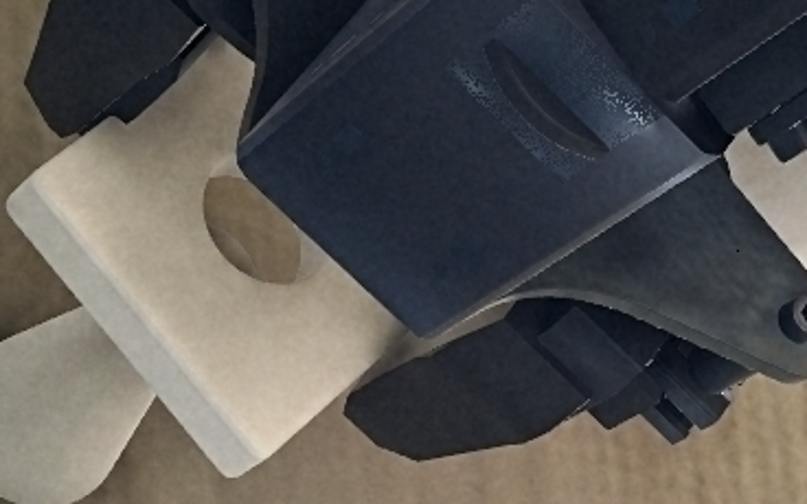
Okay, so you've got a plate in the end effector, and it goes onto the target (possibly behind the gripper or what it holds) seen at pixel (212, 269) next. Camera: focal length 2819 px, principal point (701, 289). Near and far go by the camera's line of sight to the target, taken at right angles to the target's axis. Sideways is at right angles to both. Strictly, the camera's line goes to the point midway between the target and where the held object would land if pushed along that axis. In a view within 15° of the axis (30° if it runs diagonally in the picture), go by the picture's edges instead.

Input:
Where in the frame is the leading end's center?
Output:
(235, 246)
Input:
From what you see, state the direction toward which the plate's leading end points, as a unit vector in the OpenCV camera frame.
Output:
[-0.56, 0.34, 0.76]
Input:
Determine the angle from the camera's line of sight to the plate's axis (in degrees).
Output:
34 degrees
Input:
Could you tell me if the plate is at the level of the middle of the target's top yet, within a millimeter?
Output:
Yes
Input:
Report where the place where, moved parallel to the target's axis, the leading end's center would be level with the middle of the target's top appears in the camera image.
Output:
(233, 249)
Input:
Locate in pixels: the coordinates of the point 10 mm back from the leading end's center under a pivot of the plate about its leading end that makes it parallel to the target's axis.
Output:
(269, 217)
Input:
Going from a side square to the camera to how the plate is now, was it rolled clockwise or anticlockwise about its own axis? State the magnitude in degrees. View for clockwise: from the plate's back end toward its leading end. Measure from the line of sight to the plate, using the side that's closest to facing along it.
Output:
Anticlockwise, 1 degree
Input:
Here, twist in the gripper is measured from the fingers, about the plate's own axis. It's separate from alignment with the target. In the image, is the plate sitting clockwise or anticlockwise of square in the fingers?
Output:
clockwise
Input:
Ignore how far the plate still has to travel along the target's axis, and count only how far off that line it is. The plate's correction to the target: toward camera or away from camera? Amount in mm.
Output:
Toward camera, 4.3 mm.
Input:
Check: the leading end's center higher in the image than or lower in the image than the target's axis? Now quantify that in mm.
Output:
Higher, 0.2 mm
